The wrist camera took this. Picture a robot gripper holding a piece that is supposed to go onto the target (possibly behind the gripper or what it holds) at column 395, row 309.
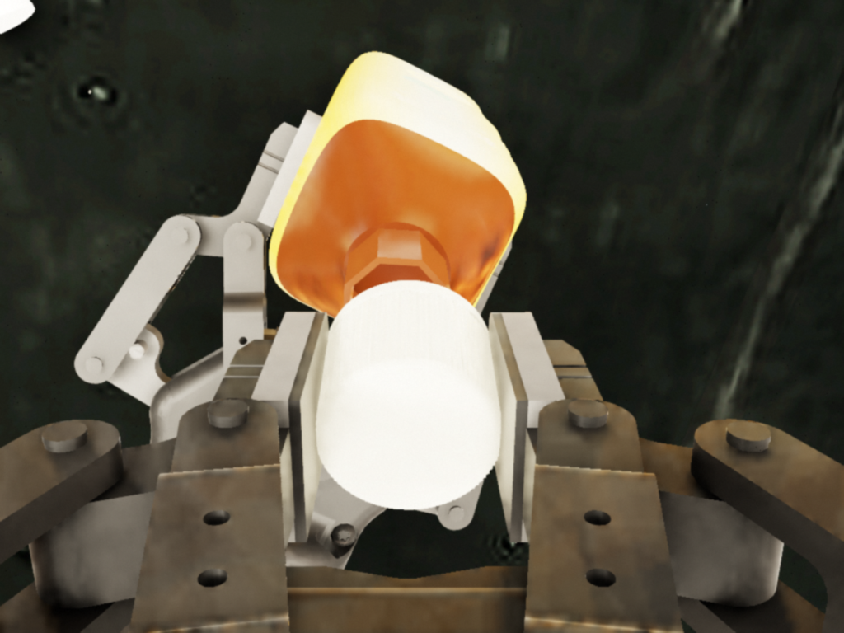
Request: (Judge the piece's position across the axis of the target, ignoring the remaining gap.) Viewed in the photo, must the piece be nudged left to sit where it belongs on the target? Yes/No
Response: Yes
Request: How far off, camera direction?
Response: 2.3 mm too close to the camera.
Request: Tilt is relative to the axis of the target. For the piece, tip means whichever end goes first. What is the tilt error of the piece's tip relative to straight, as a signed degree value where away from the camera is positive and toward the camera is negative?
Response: -9°
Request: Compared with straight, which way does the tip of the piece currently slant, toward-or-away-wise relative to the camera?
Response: Toward the camera
